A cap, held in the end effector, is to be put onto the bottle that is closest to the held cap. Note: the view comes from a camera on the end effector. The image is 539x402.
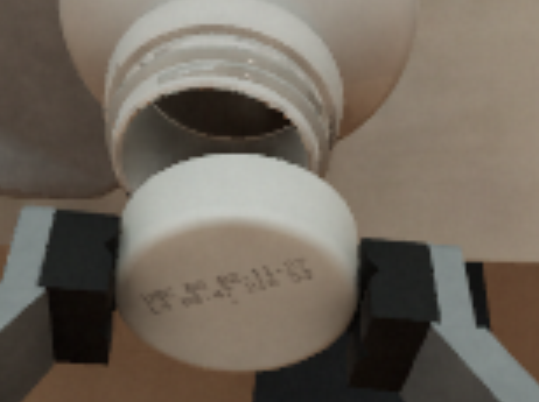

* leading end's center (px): (237, 243)
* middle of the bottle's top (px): (213, 167)
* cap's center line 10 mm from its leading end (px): (235, 289)
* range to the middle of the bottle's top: 14.1 cm
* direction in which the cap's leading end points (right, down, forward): [0.05, -0.75, 0.66]
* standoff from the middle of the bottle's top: 6 mm
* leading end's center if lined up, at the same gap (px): (209, 193)
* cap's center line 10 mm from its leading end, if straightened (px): (231, 290)
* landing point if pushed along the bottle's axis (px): (240, 218)
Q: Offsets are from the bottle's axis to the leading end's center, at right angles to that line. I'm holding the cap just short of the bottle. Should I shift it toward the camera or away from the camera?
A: I should shift it toward the camera.
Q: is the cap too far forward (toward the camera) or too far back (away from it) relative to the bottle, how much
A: too far back, 10 mm
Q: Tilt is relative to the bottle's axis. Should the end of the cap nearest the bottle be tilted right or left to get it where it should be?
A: right
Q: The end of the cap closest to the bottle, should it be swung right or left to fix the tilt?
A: It should be swung right.
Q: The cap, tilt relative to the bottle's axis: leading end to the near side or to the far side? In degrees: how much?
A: 1° to the far side
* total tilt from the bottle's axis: 3°
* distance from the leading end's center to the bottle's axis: 12 mm
